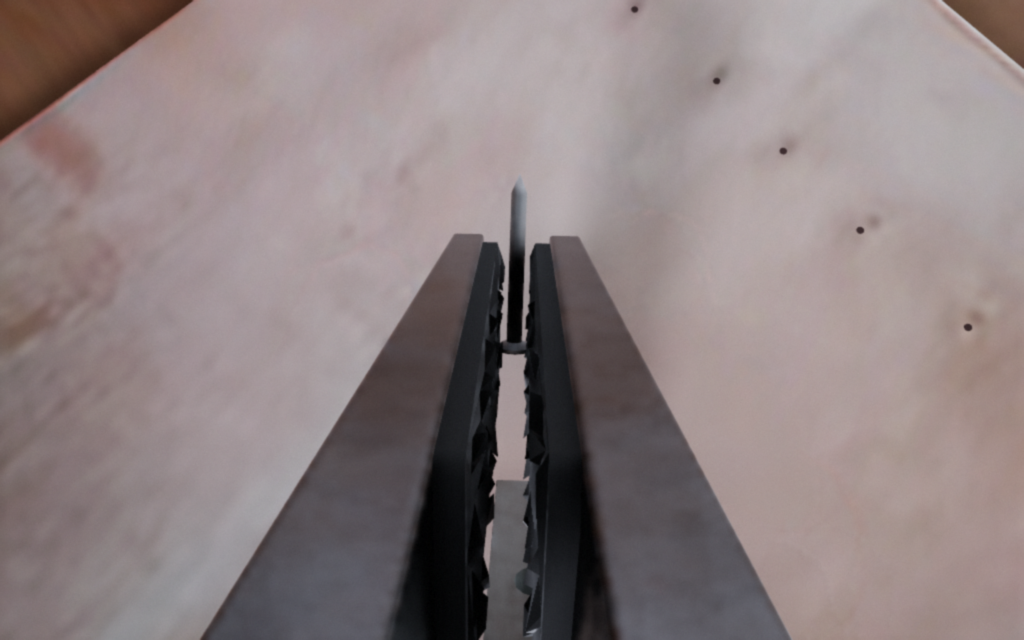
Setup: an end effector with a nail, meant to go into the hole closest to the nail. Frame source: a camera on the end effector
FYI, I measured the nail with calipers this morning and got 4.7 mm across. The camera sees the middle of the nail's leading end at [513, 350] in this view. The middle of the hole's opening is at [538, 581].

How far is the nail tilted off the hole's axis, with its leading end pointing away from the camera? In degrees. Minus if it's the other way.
0
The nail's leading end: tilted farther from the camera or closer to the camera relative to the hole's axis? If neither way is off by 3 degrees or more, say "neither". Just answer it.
neither
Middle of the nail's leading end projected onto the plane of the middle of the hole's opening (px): [510, 554]
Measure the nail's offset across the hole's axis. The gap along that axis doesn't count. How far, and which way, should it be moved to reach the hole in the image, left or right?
4.2 mm right
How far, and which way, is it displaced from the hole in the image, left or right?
4.2 mm left
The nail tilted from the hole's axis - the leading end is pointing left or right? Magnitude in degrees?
1 degree left
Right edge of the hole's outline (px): [562, 581]
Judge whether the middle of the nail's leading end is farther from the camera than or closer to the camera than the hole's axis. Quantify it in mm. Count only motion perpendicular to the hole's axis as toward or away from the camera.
6.0 mm farther
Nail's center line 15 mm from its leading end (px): [517, 242]
